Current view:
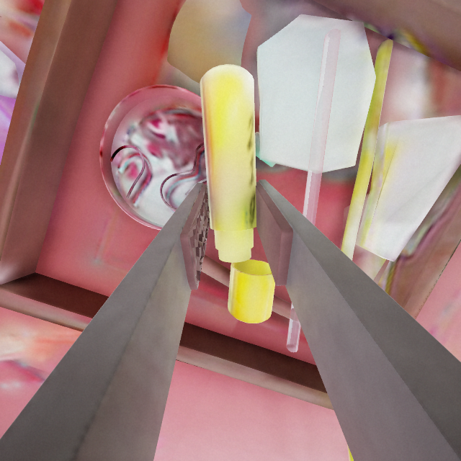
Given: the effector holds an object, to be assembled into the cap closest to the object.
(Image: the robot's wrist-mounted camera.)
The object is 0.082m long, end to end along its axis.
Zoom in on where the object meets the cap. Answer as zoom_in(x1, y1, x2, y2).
zoom_in(150, 110, 370, 330)
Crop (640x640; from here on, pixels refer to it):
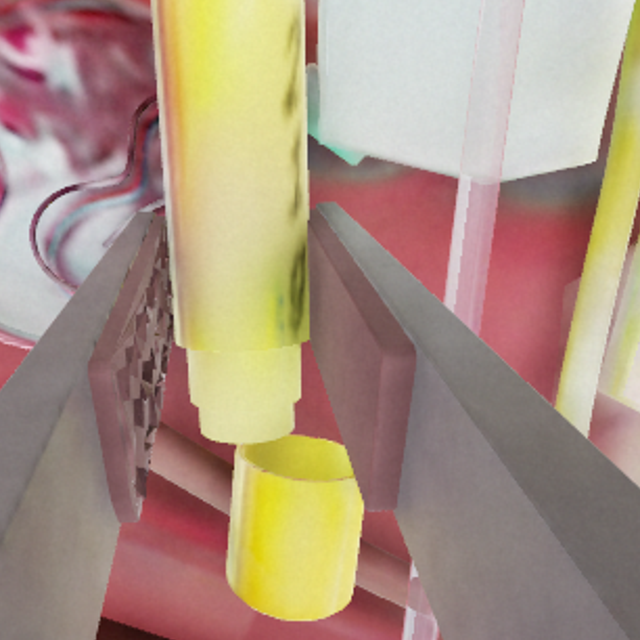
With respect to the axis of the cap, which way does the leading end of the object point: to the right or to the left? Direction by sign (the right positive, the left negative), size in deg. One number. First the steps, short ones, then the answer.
Leading end at [247, 426]
50 mm back along its center line: [233, 138]
If it were straight, that would be at [270, 140]
The difference has a component of 36.2 px to the left
At about 5.98 px/mm, that's 36.2 / 5.98 = 6.1 mm
Its tail end leans asin(6.1 / 50) = 7° that way, so its leading end points to the right
So: 7
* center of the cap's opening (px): [301, 456]
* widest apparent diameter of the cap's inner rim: 116 px
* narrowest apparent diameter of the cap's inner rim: 41 px
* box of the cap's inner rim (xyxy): [244, 436, 359, 480]
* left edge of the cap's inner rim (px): [243, 449]
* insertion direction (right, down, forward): [-0.07, 0.98, 0.17]
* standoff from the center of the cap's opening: 4.5 mm
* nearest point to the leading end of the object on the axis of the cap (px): [303, 432]
